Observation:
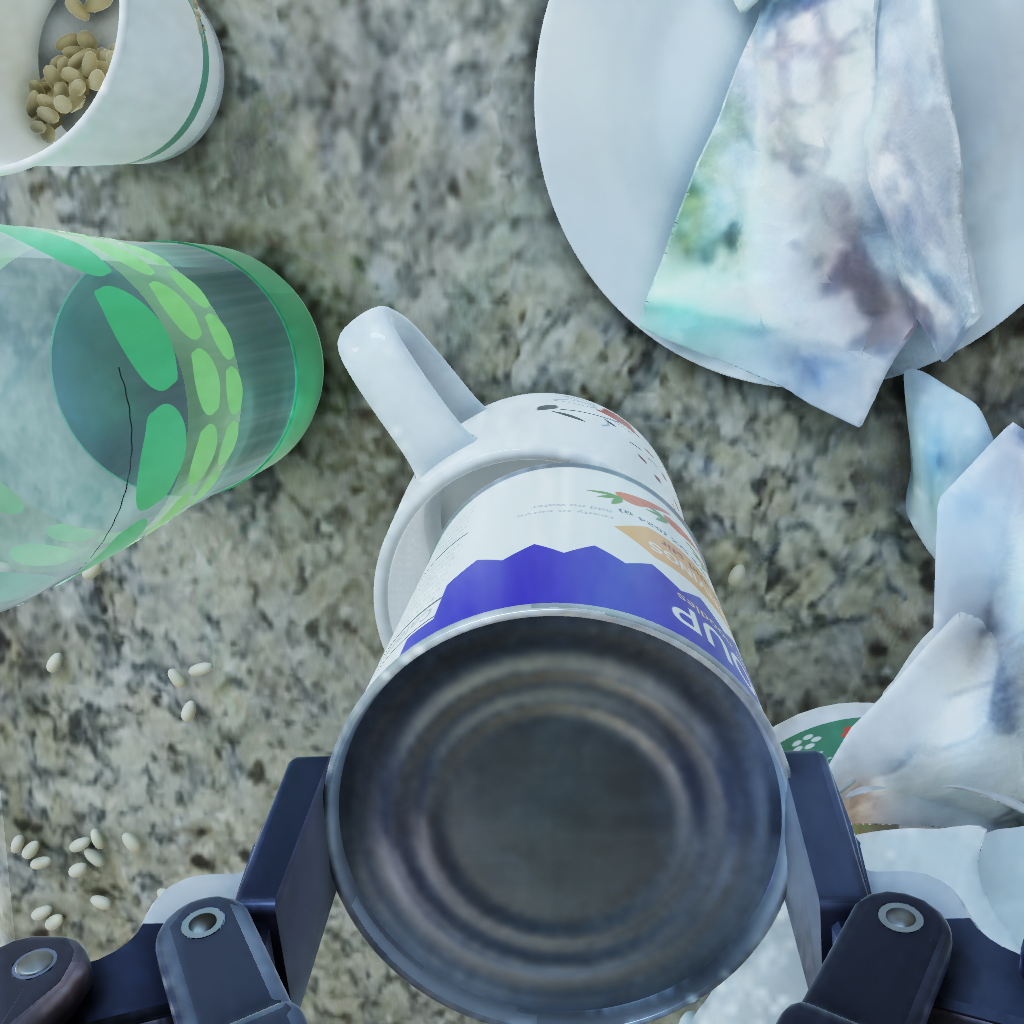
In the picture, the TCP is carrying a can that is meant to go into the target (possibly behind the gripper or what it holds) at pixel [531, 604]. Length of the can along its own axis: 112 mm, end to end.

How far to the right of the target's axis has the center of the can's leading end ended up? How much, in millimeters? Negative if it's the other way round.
9

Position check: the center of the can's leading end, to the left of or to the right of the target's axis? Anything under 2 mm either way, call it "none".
Right

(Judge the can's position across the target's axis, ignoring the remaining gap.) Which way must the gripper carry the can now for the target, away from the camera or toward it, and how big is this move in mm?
Away from the camera, 6 mm.

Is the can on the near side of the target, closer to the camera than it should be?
Yes

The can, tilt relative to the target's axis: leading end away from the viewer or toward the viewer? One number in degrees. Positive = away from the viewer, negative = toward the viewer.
-1

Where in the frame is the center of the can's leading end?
(565, 602)

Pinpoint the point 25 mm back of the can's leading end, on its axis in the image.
(564, 636)

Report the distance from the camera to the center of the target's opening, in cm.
28.7 cm

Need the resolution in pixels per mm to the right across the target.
3.6

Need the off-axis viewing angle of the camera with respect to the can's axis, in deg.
19°

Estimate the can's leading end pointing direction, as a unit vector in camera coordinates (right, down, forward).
[0.06, -0.24, 0.97]

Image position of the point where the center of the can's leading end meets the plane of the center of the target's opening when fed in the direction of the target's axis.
(566, 587)
